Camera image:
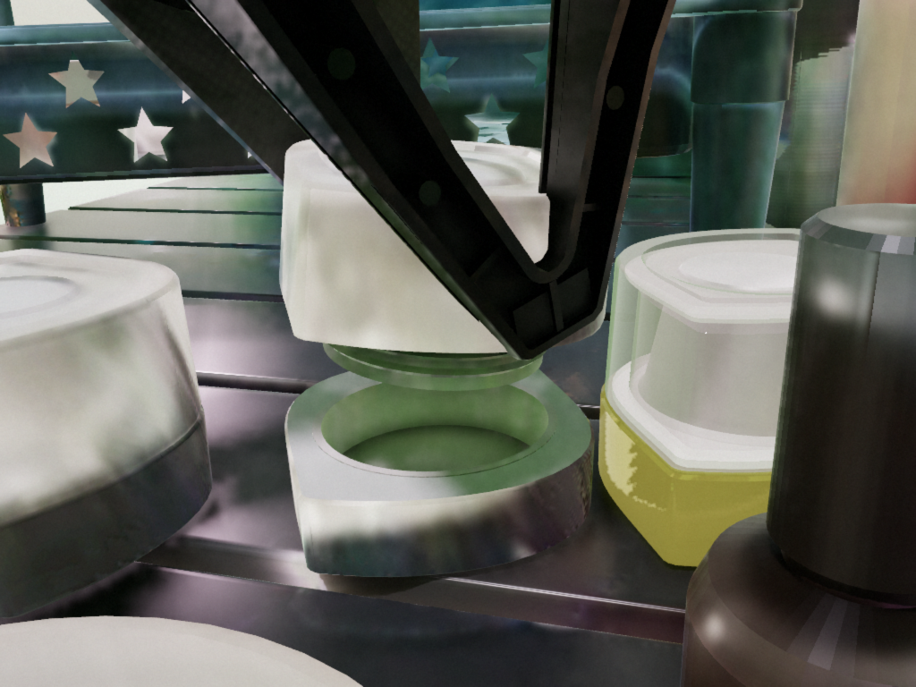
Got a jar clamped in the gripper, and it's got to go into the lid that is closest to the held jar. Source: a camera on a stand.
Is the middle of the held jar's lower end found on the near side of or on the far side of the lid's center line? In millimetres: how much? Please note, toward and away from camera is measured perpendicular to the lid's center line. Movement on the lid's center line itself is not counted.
0.3 mm to the near side
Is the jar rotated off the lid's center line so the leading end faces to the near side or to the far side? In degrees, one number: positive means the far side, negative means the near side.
1
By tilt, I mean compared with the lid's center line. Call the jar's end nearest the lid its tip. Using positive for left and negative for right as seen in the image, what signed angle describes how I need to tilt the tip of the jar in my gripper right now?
-6°
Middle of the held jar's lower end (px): x=433, y=346
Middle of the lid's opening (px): x=434, y=416
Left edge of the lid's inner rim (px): x=321, y=421
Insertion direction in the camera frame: [0.03, 0.94, 0.33]
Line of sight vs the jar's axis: 69°
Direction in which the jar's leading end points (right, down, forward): [-0.08, 0.93, 0.35]
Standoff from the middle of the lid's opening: 12.6 mm
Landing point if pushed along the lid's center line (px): x=436, y=416
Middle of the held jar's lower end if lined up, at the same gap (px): x=432, y=345
